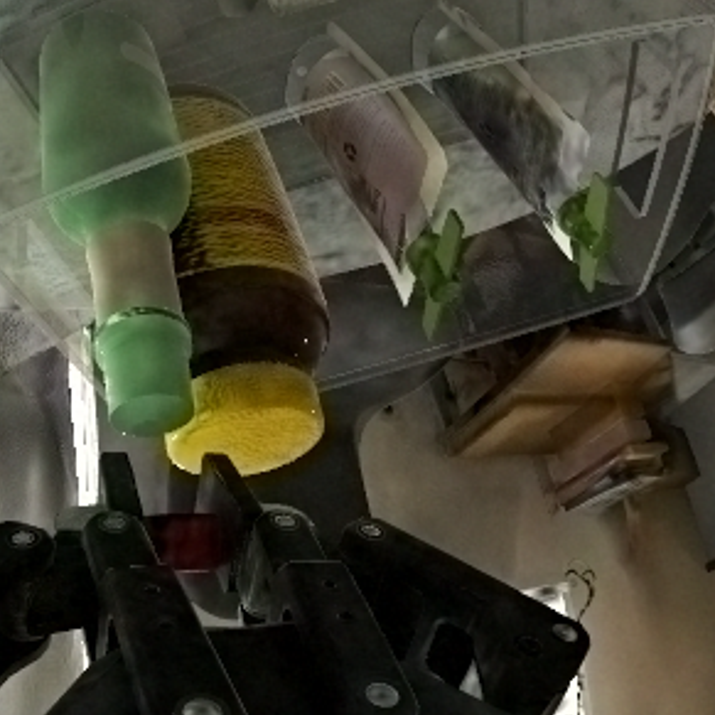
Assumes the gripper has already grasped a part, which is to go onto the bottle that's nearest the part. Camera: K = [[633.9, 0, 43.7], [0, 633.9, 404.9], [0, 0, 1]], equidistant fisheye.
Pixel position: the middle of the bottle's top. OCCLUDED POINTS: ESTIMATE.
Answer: (152, 416)

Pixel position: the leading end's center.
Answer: (171, 518)

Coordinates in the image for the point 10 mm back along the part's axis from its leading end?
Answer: (172, 558)

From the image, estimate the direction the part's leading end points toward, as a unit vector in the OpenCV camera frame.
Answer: [0.00, -0.96, 0.27]

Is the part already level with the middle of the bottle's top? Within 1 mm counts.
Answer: No

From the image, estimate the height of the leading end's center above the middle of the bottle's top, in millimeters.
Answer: 23.5

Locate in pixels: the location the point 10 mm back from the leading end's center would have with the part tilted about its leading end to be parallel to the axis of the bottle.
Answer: (175, 557)

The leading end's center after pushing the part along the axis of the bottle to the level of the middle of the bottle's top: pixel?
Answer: (162, 434)

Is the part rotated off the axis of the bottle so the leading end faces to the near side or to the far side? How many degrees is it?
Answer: 14° to the near side

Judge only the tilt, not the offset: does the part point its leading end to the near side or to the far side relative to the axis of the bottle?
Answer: Near side

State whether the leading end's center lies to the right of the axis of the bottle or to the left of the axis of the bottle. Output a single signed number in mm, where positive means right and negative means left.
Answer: 1.9

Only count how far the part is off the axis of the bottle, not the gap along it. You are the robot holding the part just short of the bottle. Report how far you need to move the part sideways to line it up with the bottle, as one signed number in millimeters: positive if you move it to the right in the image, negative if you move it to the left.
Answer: -1.9 mm

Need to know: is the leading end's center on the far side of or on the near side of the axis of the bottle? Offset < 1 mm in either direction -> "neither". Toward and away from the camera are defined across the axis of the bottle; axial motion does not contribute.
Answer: Far side

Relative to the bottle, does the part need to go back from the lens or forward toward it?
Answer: Forward toward the lens, 10.1 mm.
